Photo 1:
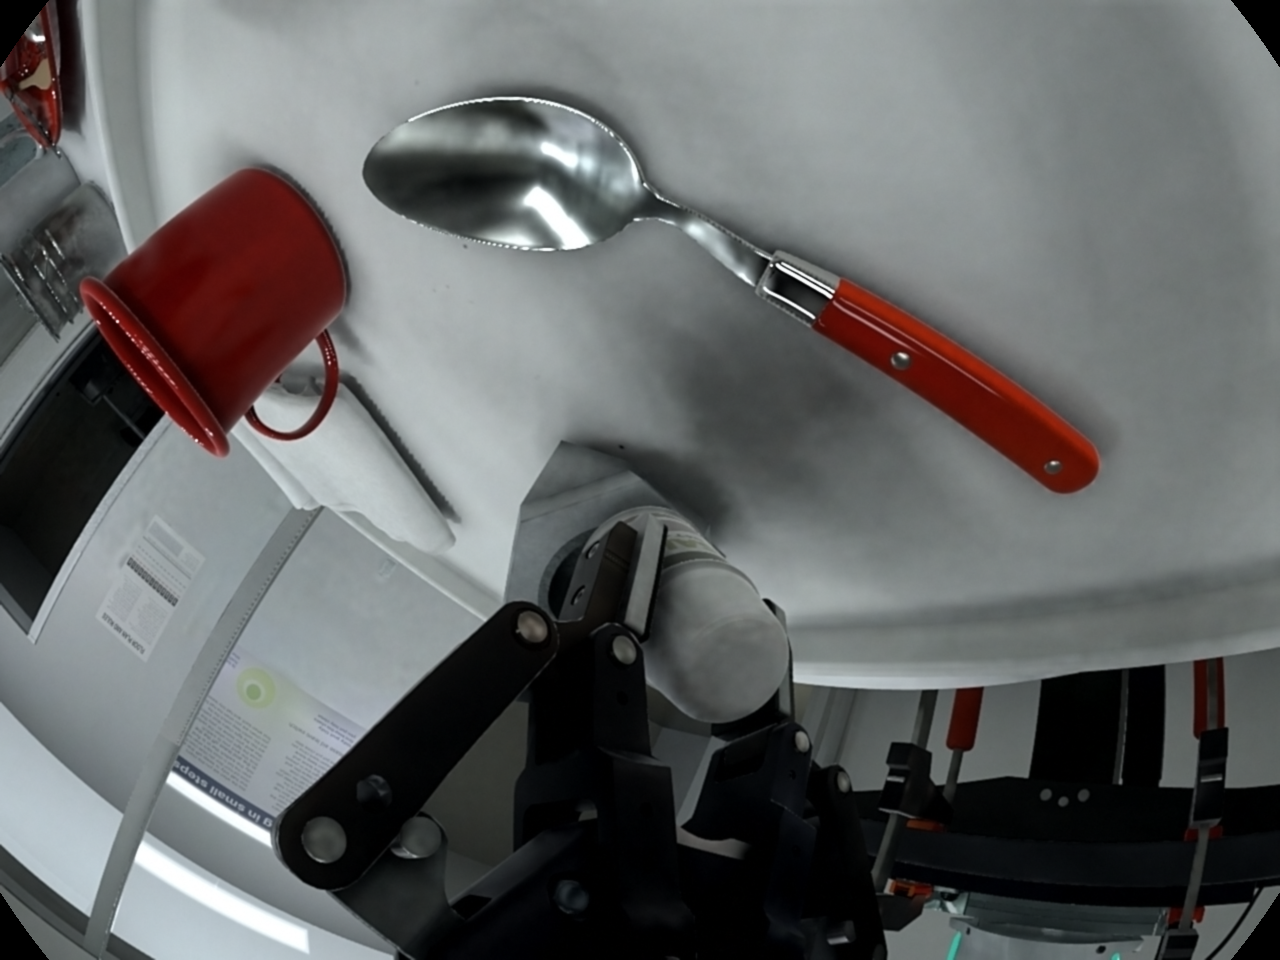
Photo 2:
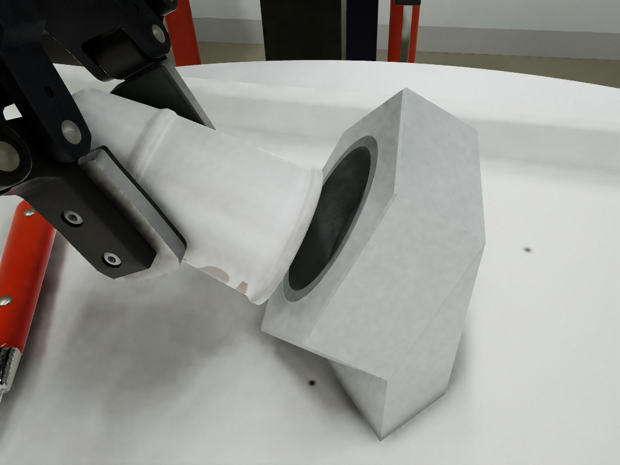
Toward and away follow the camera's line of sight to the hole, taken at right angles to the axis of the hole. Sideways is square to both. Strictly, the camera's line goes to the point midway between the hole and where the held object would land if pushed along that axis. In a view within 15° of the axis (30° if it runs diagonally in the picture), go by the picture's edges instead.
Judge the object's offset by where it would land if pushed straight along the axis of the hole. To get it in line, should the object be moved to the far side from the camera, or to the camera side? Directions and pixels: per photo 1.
To the far side from the camera, 5.2 mm.

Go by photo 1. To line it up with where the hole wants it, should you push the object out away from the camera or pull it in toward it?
Push out

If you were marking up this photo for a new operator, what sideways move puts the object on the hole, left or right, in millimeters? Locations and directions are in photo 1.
Left, 13.1 mm

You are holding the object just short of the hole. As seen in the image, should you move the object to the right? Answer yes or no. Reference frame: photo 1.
No

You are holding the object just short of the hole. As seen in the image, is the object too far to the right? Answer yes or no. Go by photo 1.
Yes

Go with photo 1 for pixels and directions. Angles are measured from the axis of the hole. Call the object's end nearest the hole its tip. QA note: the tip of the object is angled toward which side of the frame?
Left

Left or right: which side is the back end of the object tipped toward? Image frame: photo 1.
Right
